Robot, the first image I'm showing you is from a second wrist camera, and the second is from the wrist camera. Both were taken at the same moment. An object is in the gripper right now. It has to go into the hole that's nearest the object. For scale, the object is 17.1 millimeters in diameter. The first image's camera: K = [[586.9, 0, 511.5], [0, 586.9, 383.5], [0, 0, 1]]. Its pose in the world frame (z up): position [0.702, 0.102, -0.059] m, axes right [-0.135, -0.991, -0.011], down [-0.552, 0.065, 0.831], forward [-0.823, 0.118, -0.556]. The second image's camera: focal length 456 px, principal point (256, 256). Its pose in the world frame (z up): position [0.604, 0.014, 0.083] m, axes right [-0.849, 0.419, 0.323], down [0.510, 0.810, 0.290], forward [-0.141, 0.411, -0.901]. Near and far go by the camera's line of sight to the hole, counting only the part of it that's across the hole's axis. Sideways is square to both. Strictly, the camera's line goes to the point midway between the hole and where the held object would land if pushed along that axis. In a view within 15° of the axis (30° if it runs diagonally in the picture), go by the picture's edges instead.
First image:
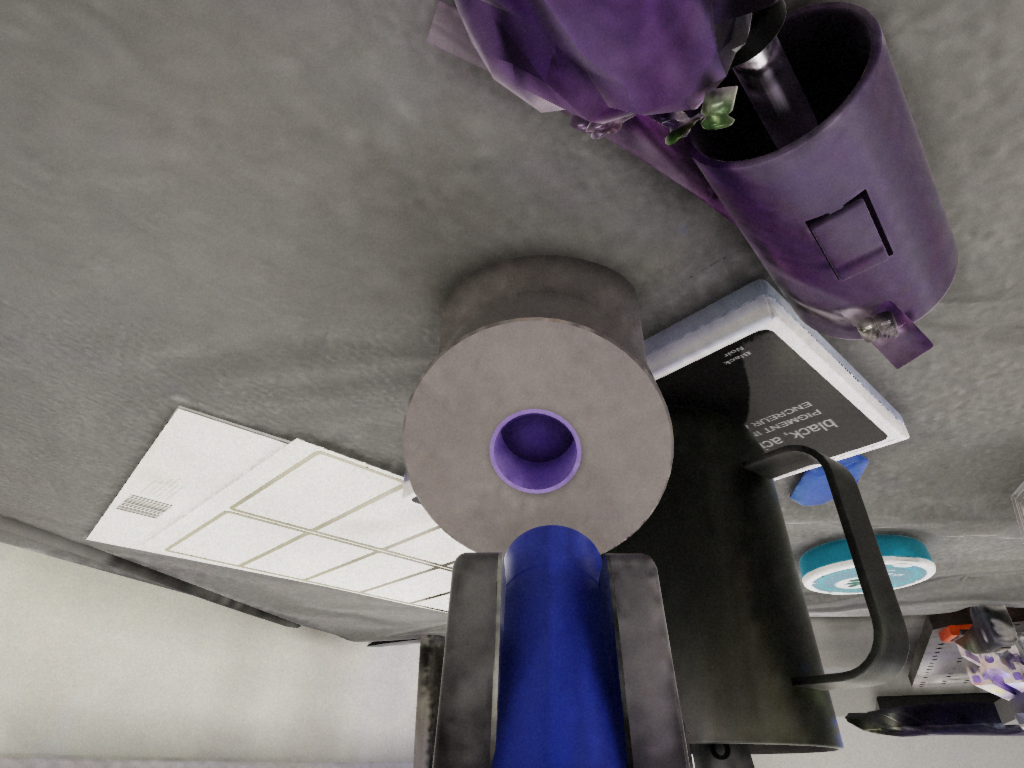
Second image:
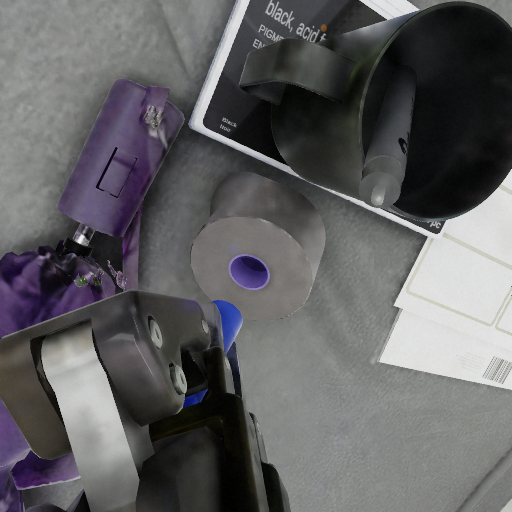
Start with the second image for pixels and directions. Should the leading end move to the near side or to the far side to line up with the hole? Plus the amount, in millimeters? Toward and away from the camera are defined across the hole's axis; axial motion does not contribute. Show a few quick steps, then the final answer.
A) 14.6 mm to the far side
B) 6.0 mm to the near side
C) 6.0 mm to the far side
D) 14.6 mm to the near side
The second image: leading end at (223, 315), hole at (248, 272)
The first image: leading end at (552, 567), hole at (535, 452)
Let g be the gap along the axis, d the offset away from the second image's camera, and s the offset to the right in the second image
s ≈ -0.9 mm
In the second image it looks 21.3 mm out along the axis: 0.64 g + 0.77 d = 21.3
In the first image it looks 19.3 mm out along the axis: 0.41 g - 0.55 d + 0.72 s = 19.3
Solving: g = 40.5 mm, d = -6.0 mm
=> C
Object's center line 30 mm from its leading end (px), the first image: (555, 713)
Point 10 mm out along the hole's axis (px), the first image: (533, 470)
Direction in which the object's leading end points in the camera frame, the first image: [0.06, -0.30, 0.95]
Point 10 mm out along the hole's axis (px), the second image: (242, 284)
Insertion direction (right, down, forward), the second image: [0.28, -0.54, 0.79]
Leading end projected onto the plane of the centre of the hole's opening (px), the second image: (251, 263)
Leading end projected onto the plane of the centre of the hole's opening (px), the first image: (555, 465)
